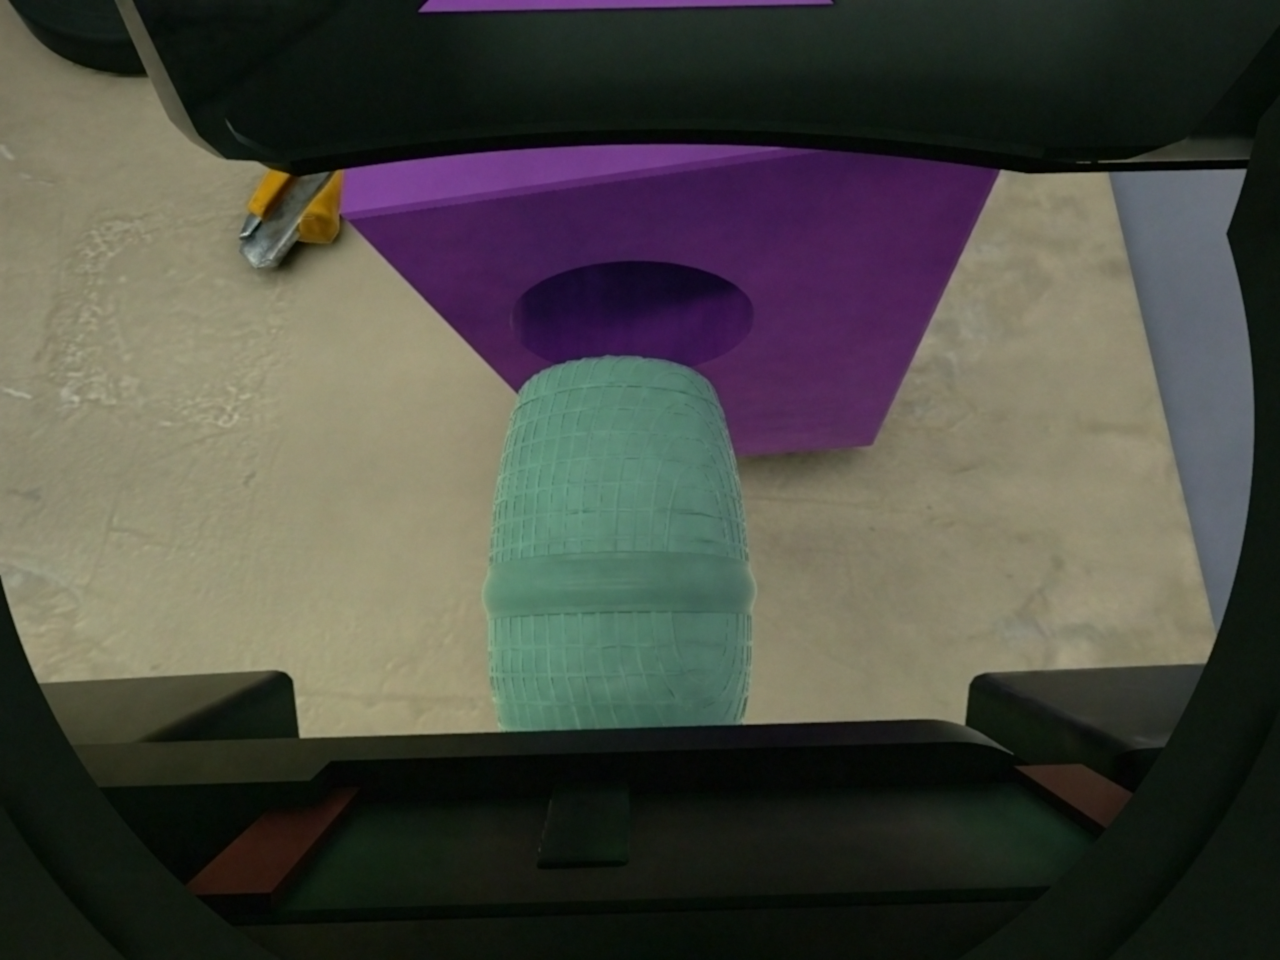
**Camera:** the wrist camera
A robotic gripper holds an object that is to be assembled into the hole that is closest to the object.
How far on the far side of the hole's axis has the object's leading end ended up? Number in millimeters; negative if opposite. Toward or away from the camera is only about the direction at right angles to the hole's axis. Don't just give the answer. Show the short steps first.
Leading end at (617, 386), hole at (632, 327)
Gap along the axis ≈ 14.9 mm
Pushed straight in, it lands at (616, 312)
Its miss has a component of 15.3 px towards the camera
Scale that way ≈ 2.43 px/mm
Offset = 15.3 / 2.43 = 6.3 mm
Answer: -6.3
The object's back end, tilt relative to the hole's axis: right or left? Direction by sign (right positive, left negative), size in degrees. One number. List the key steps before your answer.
Leading end at (617, 386)
50 mm back along its center line: (620, 667)
If it were straight, that would be at (622, 667)
The difference has a component of 1.9 px left
At about 6.01 px/mm, that's 1.9 / 6.01 = 0.3 mm
Its back end leans asin(0.3 / 50) = 0° that way
Answer: 0
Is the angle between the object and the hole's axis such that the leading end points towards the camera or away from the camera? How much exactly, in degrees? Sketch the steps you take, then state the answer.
If it were straight, the object would be seen about 68° from end-on
It's seen about 69° from end-on
Its back end leans 69 - 68 = 1° away from the camera, so its leading end points towards the camera
Answer: 1 deg towards
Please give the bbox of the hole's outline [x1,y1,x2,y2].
[510, 260, 754, 374]
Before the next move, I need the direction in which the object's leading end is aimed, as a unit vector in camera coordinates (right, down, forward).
[-0.02, -0.97, 0.24]
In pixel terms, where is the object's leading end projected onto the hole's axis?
(634, 398)
